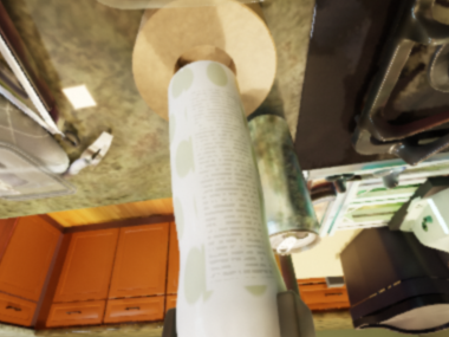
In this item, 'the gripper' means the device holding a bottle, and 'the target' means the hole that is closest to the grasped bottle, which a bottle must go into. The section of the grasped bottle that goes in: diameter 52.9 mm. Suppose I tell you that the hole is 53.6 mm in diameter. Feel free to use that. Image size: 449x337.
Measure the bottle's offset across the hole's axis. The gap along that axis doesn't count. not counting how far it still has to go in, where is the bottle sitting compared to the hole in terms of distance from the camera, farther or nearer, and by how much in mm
nearer, 7.6 mm
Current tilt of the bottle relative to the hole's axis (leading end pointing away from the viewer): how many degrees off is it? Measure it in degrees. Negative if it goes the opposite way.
-5
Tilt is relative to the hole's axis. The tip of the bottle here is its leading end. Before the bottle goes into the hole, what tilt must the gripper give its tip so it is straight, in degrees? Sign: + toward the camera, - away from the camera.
-5°
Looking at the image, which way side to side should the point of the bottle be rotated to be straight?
Right
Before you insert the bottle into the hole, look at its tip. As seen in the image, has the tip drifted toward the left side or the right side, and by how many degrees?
The left side, 3 degrees
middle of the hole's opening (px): (205, 77)
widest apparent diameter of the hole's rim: 64 px
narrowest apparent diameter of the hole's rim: 58 px
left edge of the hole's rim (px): (173, 78)
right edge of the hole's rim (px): (236, 75)
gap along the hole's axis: 29.9 mm
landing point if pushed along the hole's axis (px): (202, 68)
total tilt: 6°
